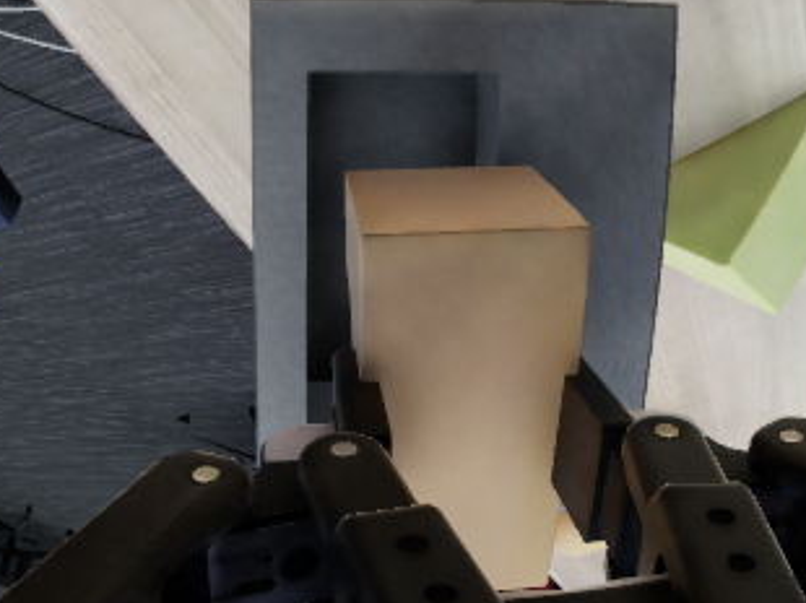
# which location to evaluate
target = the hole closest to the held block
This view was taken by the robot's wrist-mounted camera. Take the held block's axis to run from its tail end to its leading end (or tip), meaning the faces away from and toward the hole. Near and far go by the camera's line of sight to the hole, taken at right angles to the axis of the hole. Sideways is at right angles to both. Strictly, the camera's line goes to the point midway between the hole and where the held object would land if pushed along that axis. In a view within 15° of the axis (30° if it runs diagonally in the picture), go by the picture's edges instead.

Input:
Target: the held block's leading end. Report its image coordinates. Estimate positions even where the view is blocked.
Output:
(433, 339)

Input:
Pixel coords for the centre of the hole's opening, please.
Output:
(400, 257)

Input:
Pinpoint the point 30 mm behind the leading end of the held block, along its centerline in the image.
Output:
(458, 412)

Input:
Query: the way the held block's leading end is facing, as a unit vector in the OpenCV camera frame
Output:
[-0.01, -0.27, 0.96]

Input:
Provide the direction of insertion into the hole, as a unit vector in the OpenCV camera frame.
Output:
[0.01, -0.19, 0.98]

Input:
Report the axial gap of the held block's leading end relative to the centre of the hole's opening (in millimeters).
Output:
4.5 mm

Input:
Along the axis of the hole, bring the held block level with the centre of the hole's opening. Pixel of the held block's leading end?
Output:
(430, 331)

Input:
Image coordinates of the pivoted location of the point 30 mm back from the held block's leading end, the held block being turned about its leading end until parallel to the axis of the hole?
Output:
(456, 400)

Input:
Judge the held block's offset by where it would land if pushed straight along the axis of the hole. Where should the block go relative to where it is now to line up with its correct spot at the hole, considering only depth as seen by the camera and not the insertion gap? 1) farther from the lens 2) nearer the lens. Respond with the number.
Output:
2

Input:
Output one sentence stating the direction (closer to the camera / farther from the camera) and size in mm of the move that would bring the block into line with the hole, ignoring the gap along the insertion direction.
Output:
Move it 18.1 mm closer to the camera.

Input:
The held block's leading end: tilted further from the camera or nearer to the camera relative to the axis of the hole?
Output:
nearer

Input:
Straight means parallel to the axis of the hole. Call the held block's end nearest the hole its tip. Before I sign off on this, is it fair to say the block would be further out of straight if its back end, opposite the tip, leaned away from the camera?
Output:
Yes

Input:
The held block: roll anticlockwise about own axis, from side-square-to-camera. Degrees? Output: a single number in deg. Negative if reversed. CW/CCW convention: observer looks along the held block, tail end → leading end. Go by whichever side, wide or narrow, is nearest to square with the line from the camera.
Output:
-19

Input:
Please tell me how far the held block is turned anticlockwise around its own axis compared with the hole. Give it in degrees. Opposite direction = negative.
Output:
1

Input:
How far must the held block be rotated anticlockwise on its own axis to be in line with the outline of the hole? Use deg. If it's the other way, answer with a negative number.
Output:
-1
